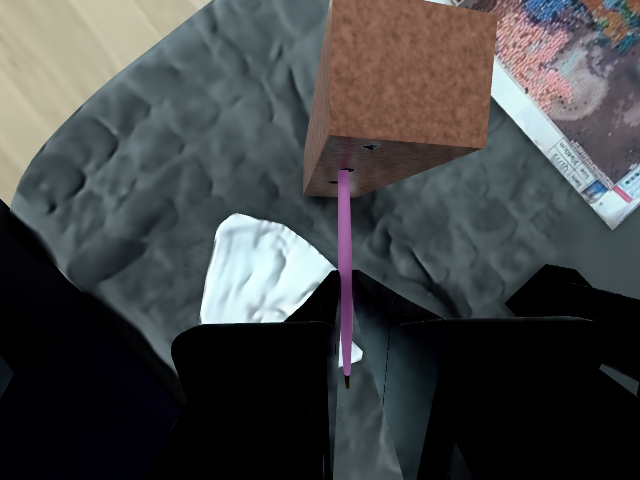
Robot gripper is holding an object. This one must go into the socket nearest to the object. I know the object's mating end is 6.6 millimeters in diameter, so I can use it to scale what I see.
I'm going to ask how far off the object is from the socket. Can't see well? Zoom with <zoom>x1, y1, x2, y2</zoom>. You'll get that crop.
<zoom>280, 140, 380, 240</zoom>
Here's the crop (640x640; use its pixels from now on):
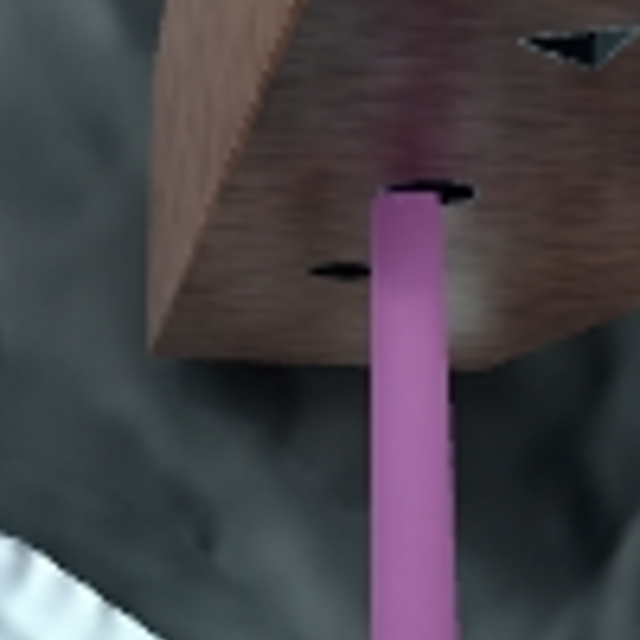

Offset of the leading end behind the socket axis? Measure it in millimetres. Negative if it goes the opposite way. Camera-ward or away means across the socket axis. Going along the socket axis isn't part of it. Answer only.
-2.2

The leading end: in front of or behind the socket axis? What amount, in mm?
in front, 2.2 mm

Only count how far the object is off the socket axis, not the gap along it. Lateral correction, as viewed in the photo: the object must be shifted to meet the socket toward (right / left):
Right

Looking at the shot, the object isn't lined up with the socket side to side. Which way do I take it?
Right

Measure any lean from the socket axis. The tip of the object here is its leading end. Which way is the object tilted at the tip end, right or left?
Left

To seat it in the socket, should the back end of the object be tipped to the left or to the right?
left
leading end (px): (406, 197)
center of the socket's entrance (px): (428, 193)
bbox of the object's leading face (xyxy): [370, 190, 441, 204]
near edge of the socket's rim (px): (429, 180)
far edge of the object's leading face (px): (405, 203)
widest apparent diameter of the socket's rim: 92 px
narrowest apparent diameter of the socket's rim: 24 px
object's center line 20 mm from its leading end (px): (410, 461)
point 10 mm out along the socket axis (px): (423, 323)
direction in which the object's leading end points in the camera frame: [-0.04, -0.99, -0.15]

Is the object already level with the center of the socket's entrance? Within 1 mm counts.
yes
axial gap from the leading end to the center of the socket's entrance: 0.8 mm
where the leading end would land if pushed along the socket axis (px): (406, 186)
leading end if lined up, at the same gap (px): (427, 204)
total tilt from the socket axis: 5.1°
